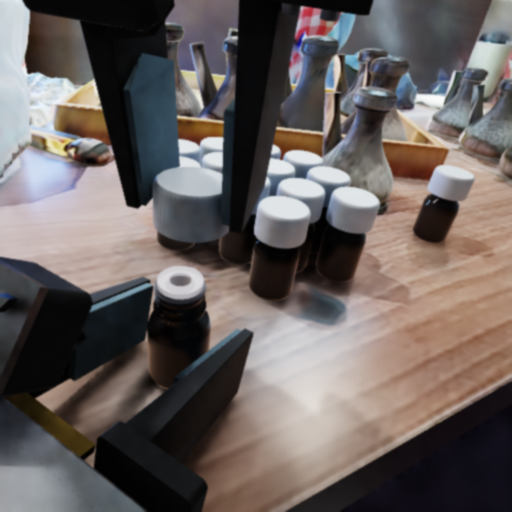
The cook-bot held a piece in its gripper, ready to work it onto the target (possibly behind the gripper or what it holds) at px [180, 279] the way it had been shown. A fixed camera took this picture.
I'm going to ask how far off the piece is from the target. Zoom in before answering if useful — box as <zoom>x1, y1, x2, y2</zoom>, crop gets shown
<zoom>70, 160, 260, 350</zoom>
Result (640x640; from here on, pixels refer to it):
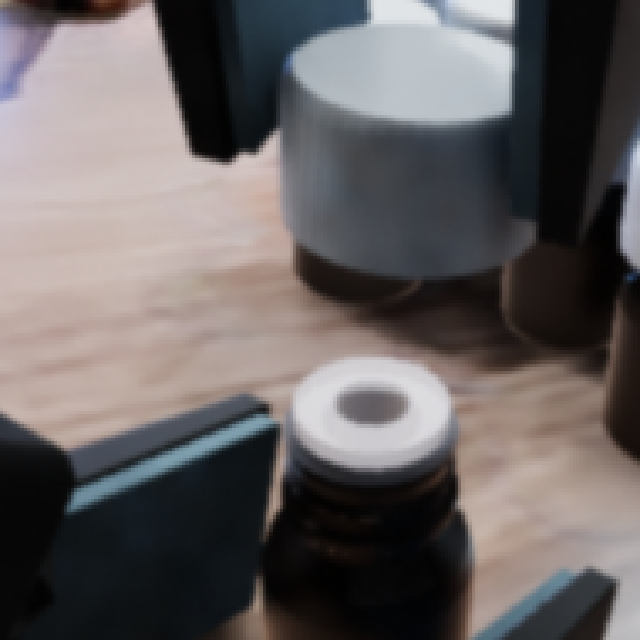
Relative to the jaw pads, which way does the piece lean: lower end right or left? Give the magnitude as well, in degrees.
0°
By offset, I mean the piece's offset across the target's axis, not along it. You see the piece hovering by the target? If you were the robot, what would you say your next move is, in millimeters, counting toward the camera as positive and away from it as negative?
+7.5 mm
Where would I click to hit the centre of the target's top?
x=372, y=402
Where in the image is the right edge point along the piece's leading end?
x=541, y=217
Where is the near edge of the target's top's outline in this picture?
x=370, y=453
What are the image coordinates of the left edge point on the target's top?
x=291, y=400
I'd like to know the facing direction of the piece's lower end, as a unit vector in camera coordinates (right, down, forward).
[-0.13, 0.83, 0.54]
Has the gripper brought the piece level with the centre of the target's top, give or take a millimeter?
no
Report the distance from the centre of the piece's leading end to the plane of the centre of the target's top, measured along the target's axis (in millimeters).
19.7 mm
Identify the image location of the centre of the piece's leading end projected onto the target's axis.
x=376, y=247
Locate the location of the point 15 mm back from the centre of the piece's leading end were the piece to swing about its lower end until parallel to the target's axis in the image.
x=418, y=79
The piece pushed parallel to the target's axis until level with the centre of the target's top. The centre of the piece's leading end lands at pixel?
x=407, y=362
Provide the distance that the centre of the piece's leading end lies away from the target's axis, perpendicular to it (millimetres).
8.3 mm
